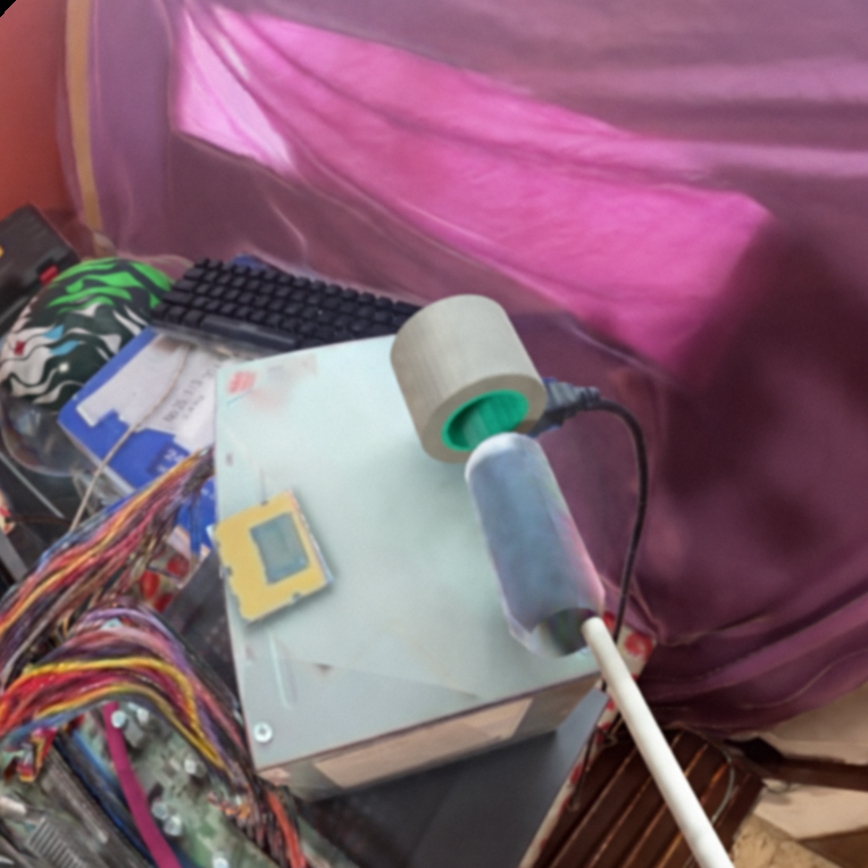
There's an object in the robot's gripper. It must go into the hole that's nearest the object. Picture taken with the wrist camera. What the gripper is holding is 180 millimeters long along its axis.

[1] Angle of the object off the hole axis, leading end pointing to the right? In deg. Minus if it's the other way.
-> +3

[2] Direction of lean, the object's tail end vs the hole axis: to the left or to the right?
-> Left

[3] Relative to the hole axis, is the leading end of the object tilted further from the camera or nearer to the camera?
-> Further

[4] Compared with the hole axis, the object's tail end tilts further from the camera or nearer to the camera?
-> Nearer
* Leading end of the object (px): [501, 458]
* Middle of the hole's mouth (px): [485, 421]
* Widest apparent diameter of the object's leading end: 68 px
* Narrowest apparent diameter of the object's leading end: 52 px
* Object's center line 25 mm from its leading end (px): [524, 514]
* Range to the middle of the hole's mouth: 18.8 cm
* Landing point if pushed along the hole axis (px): [484, 420]
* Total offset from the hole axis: 0 mm
